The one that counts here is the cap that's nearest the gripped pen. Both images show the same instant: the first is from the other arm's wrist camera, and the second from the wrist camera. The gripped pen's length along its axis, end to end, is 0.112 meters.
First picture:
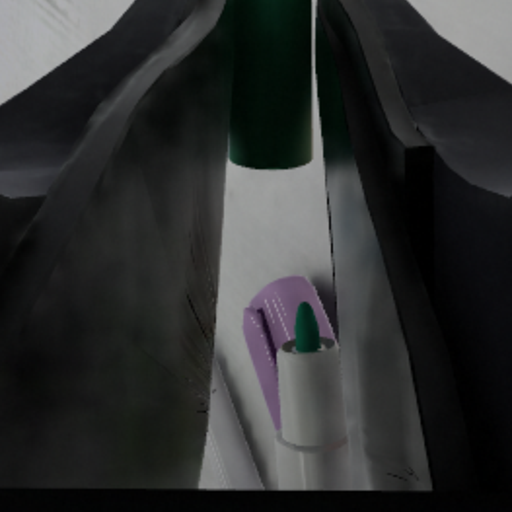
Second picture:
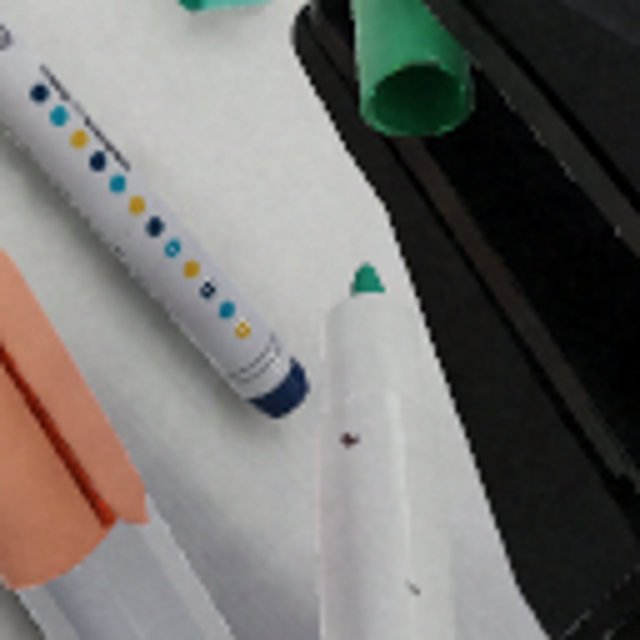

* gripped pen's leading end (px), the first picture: (304, 301)
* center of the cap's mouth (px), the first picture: (270, 162)
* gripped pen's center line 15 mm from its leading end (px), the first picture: (313, 409)
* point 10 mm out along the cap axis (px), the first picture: (270, 234)
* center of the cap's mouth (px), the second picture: (418, 100)
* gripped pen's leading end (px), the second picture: (365, 264)
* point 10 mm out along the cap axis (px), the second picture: (425, 168)
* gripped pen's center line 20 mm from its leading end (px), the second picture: (377, 441)
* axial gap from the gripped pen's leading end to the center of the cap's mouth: 20.8 mm
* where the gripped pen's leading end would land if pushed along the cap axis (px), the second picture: (354, 118)
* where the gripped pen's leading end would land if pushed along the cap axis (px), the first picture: (303, 156)

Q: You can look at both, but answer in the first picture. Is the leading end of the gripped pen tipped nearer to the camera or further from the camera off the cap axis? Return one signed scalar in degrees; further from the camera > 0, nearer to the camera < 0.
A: 3

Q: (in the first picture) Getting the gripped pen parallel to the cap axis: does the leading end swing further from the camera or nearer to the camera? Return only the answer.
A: nearer

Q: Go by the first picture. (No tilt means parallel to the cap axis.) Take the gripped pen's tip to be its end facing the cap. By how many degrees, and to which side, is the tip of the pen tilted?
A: 5° to the left

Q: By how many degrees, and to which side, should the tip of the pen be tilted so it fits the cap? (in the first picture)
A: 5° to the right

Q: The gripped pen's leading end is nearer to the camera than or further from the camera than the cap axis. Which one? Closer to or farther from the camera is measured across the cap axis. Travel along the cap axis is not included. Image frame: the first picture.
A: further

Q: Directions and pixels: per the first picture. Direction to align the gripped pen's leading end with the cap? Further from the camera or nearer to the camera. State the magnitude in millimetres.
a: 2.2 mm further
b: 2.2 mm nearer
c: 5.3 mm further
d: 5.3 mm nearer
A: d
